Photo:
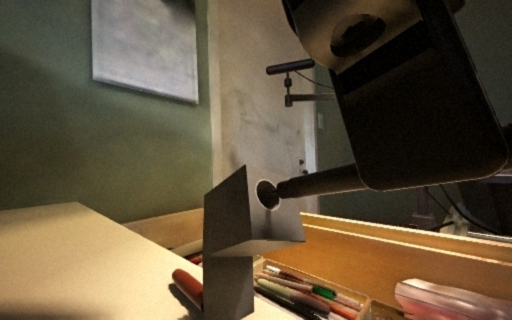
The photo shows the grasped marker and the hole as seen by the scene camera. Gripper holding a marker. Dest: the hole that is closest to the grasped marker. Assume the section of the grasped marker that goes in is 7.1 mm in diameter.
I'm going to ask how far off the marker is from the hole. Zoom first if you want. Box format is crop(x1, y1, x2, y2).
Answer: crop(240, 130, 340, 230)
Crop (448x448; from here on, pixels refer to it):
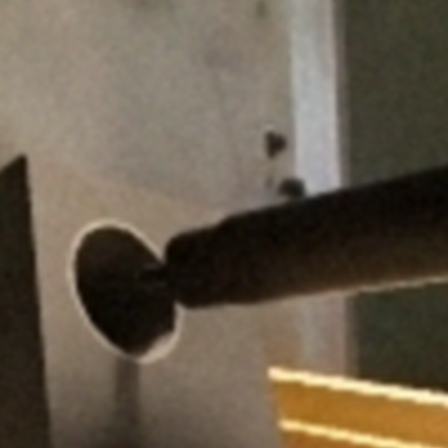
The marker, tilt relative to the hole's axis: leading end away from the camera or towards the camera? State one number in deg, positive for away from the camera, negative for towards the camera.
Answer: 10
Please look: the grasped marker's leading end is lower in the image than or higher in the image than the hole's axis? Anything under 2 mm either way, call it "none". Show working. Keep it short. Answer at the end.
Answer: Leading end at [141, 279], hole at [127, 289]
Gap along the axis ≈ 1.7 mm
Pushed straight in, it lands at [128, 286]
Its miss has a component of 2.0 px up in the image
Scale that way ≈ 11.47 px/mm
Offset = 2.0 / 11.47 = 0.2 mm
Answer: none
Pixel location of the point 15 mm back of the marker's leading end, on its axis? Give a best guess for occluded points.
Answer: [269, 255]
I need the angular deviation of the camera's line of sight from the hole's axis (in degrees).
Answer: 48
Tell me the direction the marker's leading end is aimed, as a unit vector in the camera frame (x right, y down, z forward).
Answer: [-0.58, 0.24, 0.78]
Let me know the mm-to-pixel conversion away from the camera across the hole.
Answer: 7.6
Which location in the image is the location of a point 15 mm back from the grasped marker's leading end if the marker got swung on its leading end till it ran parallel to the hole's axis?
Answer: [271, 209]
